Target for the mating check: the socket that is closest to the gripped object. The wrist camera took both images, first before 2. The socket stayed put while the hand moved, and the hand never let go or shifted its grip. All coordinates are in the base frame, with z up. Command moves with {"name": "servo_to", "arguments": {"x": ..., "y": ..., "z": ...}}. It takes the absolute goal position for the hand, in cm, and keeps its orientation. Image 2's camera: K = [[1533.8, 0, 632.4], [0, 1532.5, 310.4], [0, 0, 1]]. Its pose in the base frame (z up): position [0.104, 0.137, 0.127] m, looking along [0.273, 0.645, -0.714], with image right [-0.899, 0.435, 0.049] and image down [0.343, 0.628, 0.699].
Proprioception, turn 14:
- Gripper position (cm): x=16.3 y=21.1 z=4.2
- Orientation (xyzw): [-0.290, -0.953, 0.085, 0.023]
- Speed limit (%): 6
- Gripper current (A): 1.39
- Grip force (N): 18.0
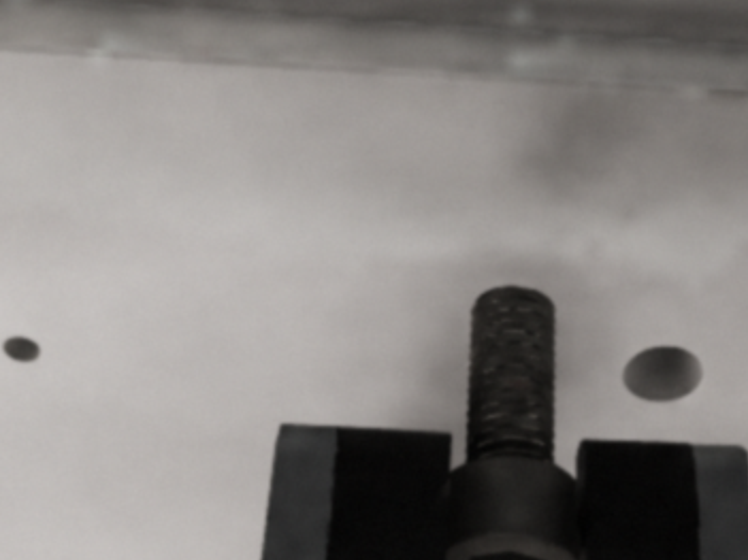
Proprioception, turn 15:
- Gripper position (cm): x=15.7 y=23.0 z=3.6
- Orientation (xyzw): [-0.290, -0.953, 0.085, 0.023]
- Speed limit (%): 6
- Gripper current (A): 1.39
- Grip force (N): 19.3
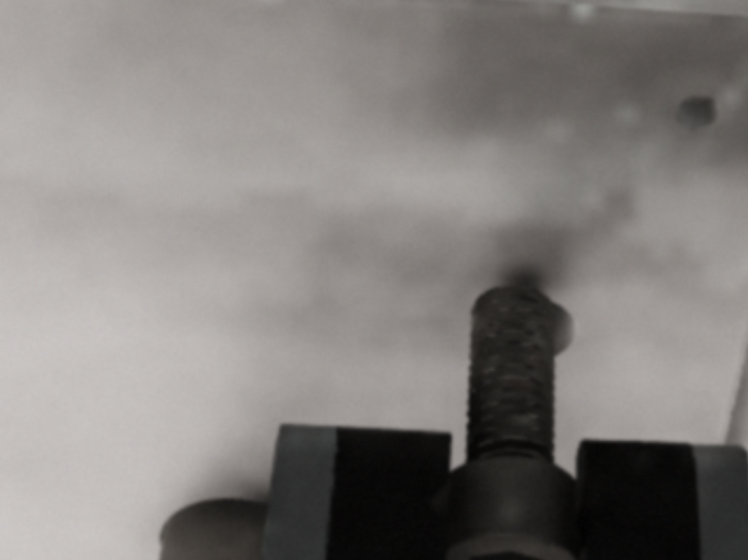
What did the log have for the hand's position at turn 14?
x=16.3 y=21.1 z=4.2
